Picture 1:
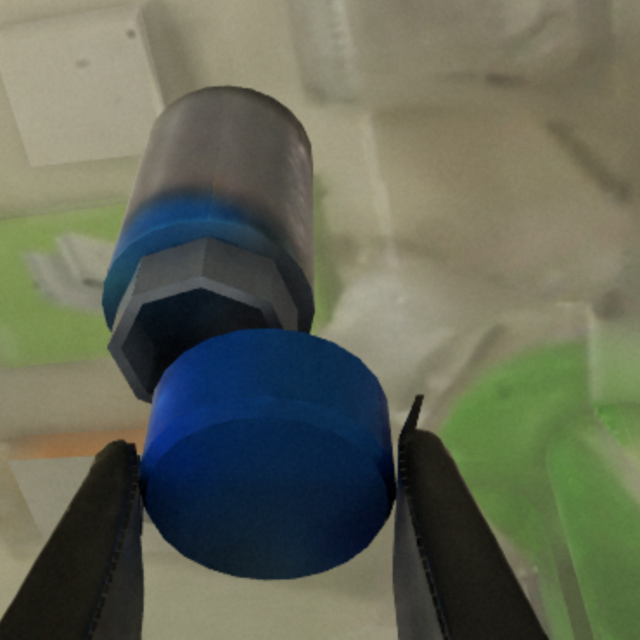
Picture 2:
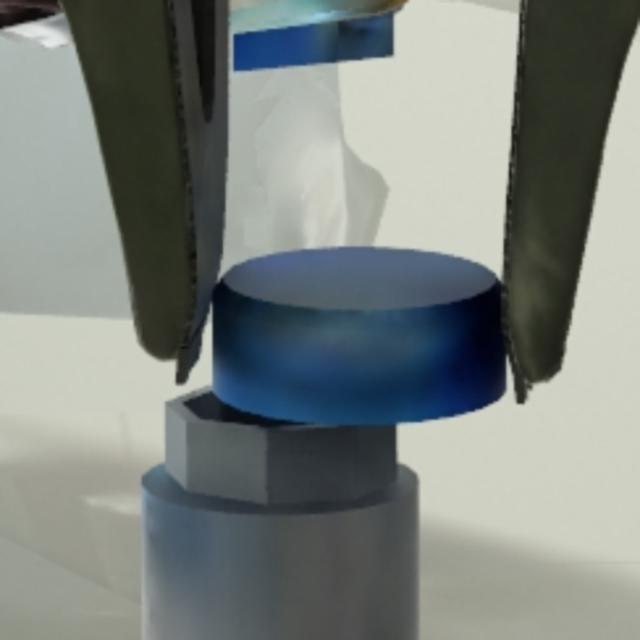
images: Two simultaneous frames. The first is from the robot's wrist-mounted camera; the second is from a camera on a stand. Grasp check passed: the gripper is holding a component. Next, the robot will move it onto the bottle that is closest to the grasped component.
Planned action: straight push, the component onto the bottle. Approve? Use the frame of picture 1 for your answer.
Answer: No. Shift the component 8.1 mm left and 5.3 mm towards the camera. Then slide it straight on.
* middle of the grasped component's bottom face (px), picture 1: x=270, y=417
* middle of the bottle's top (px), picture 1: x=201, y=352
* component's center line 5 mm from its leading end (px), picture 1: x=268, y=458
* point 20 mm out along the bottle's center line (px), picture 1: x=176, y=526
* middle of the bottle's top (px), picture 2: x=279, y=403
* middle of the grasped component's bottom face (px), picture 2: x=359, y=386
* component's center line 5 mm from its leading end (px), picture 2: x=359, y=331
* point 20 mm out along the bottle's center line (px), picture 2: x=279, y=183
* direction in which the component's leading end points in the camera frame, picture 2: [-0.01, 0.98, 0.19]
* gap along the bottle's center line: 3.1 mm
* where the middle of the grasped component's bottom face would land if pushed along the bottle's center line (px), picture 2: x=359, y=420
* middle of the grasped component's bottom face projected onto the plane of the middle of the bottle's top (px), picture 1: x=271, y=394
